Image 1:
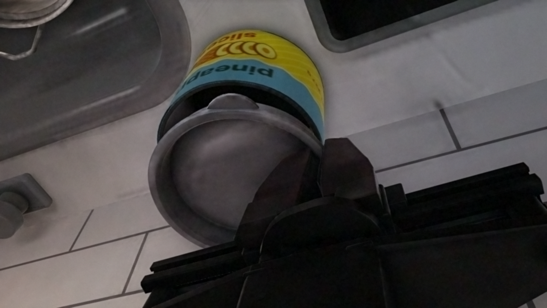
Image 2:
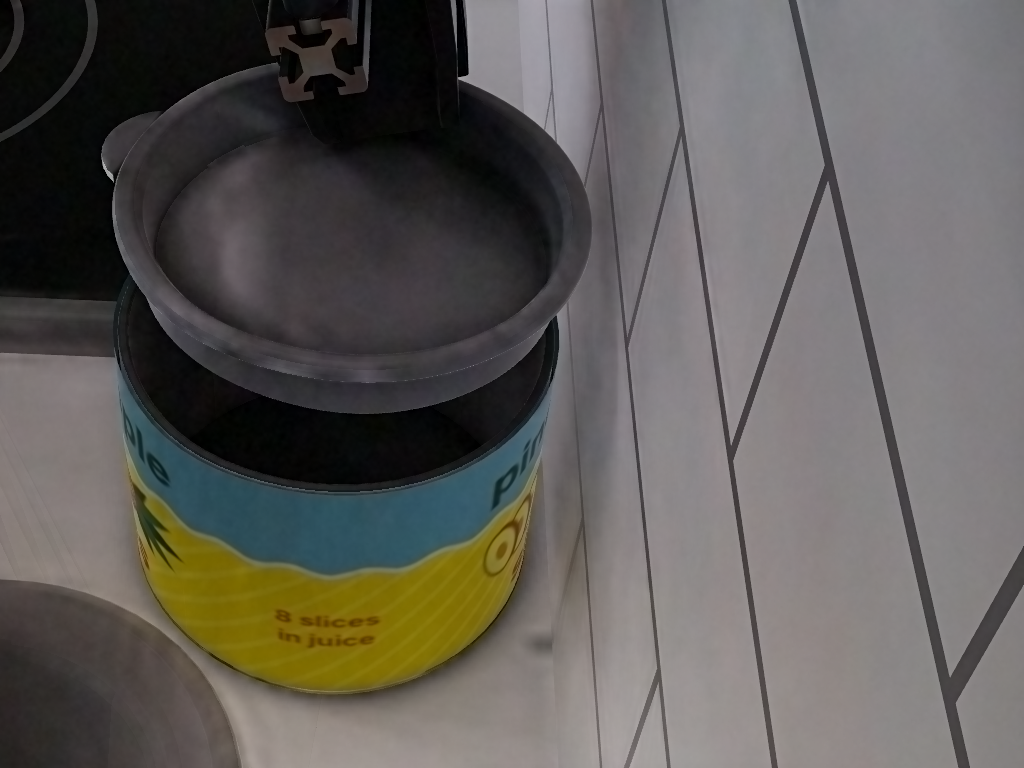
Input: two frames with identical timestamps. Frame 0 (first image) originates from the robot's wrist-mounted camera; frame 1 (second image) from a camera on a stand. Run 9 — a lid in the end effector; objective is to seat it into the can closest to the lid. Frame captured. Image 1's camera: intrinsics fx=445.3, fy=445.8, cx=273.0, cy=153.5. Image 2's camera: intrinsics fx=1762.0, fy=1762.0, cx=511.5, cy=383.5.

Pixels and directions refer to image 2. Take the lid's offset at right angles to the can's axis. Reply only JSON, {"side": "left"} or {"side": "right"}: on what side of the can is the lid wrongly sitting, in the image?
{"side": "right"}
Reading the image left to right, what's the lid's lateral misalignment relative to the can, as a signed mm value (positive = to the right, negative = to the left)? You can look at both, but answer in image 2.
+1.7 mm
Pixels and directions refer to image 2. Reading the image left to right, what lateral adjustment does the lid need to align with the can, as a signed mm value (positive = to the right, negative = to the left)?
-1.7 mm
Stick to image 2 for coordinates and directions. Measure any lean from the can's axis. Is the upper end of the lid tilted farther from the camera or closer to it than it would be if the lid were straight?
farther
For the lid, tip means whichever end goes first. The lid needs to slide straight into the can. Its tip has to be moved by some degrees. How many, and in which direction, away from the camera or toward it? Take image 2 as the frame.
2 degrees, away from the camera.
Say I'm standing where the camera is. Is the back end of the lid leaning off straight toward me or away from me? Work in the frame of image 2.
Away
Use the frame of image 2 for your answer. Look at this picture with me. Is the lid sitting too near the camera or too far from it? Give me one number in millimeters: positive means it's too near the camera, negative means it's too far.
-3.4 mm
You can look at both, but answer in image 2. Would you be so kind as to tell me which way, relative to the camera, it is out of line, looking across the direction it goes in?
Away from the camera
